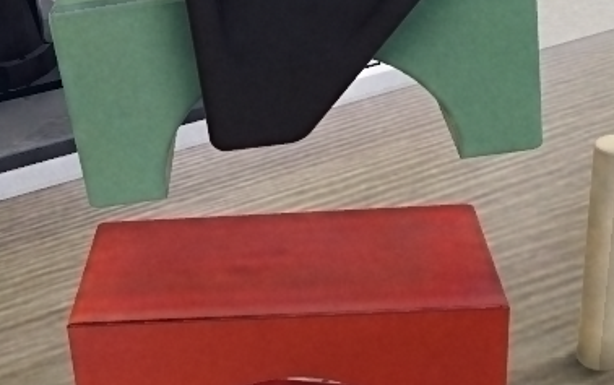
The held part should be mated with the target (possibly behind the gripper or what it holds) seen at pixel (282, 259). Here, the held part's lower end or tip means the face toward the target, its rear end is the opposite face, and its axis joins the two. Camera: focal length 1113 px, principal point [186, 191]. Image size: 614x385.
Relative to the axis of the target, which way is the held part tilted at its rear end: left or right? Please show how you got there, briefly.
Lower end at [306, 136]
10 mm back along its center line: [297, 72]
If it were straight, that would be at [303, 71]
The difference has a component of 6.1 px left
At about 7.14 px/mm, that's 6.1 / 7.14 = 0.9 mm
Its rear end leans asin(0.9 / 10) = 5° that way, so its lower end points right
So: Left

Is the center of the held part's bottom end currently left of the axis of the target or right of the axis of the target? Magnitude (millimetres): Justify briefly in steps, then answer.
Lower end at [306, 136], target at [282, 259]
Gap along the axis ≈ 16.0 mm
Pushed straight on, it lands at [310, 232]
Its miss has a component of 29.0 px right
Scale that way ≈ 6.76 px/mm
Offset = 29.0 / 6.76 = 4.3 mm
So: Right, 4.3 mm

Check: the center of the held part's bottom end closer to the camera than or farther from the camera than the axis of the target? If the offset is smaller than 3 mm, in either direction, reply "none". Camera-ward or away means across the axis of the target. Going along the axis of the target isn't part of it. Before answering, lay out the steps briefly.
Lower end at [306, 136], target at [282, 259]
Gap along the axis ≈ 16.0 mm
Pushed straight on, it lands at [310, 232]
Its miss has a component of 25.3 px farther from the camera
Scale that way ≈ 3.36 px/mm
Offset = 25.3 / 3.36 = 7.5 mm
So: Farther
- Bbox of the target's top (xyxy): [64, 200, 514, 326]
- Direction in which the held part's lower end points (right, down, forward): [0.17, 0.88, 0.43]
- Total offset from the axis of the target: 8.7 mm
